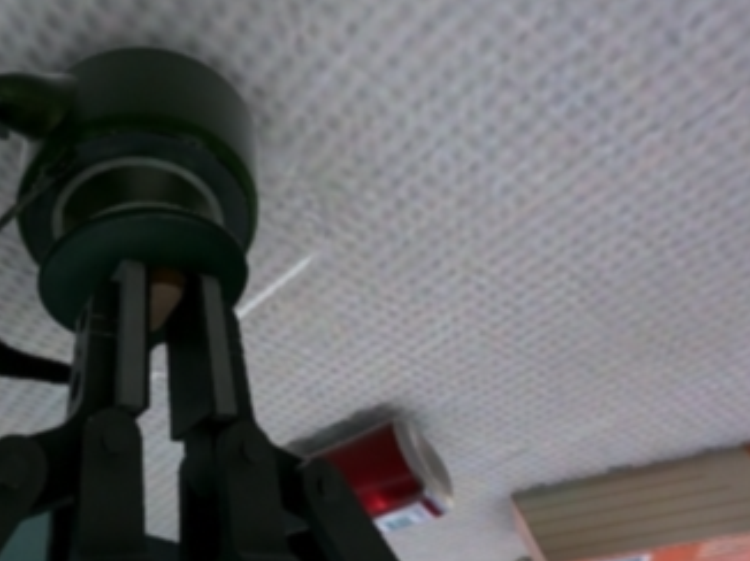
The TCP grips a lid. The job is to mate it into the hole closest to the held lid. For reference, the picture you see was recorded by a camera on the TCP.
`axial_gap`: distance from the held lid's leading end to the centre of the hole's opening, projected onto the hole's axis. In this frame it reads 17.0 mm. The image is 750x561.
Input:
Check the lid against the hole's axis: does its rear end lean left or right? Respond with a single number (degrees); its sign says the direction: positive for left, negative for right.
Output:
-5
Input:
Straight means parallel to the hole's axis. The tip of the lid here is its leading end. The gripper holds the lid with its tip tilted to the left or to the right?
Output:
The tip is tilted to the left.
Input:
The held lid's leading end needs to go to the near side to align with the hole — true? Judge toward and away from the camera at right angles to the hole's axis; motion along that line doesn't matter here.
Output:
no
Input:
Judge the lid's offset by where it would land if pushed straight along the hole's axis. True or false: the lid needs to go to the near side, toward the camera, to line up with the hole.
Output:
False
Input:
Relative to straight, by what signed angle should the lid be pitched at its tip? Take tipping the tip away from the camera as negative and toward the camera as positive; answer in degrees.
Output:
-6°
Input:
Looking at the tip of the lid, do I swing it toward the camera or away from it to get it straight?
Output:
Away
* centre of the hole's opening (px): [138, 231]
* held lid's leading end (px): [142, 255]
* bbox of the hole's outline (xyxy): [60, 165, 215, 286]
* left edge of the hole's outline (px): [59, 227]
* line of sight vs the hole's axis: 39 degrees
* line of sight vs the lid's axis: 48 degrees
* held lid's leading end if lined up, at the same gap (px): [136, 265]
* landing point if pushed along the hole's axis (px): [144, 222]
